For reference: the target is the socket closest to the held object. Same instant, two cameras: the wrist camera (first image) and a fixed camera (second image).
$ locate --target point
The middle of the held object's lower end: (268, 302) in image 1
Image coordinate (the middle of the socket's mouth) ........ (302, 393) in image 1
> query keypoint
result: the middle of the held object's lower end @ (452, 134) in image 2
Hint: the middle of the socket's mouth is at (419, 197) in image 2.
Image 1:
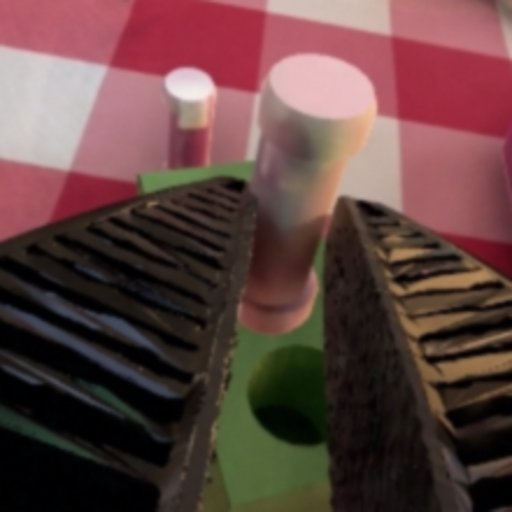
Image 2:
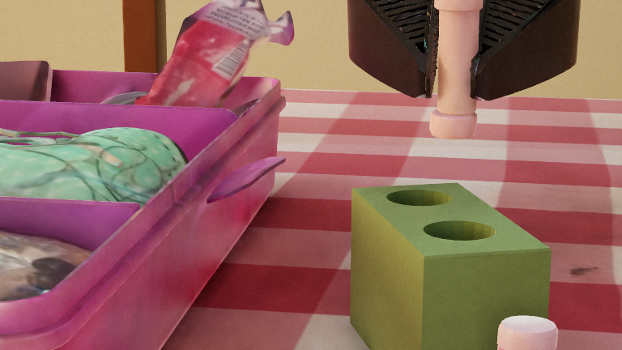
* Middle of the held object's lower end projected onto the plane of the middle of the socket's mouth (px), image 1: (250, 364)
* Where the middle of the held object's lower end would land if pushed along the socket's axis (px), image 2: (450, 202)

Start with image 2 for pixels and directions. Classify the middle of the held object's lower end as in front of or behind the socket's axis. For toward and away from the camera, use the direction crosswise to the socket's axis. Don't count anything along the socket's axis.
In front

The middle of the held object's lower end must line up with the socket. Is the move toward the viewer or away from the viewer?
Away

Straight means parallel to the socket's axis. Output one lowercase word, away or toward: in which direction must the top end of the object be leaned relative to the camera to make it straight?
away

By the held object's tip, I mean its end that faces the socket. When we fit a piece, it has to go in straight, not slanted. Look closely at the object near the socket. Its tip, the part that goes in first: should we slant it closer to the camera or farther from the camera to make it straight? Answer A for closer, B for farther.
A
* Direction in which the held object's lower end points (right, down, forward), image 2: [0.00, 0.96, 0.29]
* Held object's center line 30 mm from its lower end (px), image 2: (456, 23)
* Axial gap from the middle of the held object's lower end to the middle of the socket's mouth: 19.0 mm
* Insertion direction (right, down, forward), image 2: [0.00, 0.97, 0.23]
